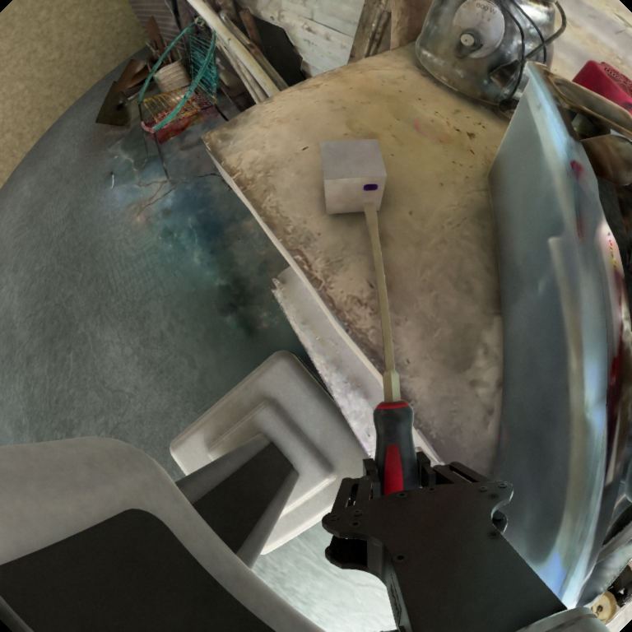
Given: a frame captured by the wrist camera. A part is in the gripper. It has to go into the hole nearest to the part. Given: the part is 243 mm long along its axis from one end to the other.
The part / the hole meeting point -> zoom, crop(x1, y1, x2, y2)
crop(320, 150, 420, 250)
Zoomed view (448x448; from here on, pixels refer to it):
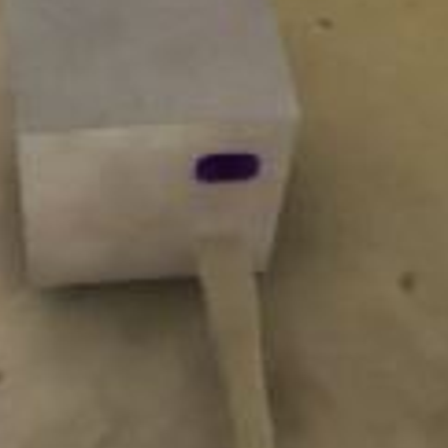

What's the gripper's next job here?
Shift the part 3.3 mm right. Then slide it straight in.

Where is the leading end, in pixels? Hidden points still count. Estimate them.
(220, 235)

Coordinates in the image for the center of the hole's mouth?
(227, 167)

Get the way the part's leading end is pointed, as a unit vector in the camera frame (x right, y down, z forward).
[-0.07, -0.98, 0.20]

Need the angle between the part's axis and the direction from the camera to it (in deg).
58°

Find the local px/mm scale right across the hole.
6.0

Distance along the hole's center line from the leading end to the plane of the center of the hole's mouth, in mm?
13.4 mm

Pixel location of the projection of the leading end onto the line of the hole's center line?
(239, 232)

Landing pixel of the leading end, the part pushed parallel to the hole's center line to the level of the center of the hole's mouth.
(208, 171)

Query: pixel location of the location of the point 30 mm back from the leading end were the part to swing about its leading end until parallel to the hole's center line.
(246, 396)
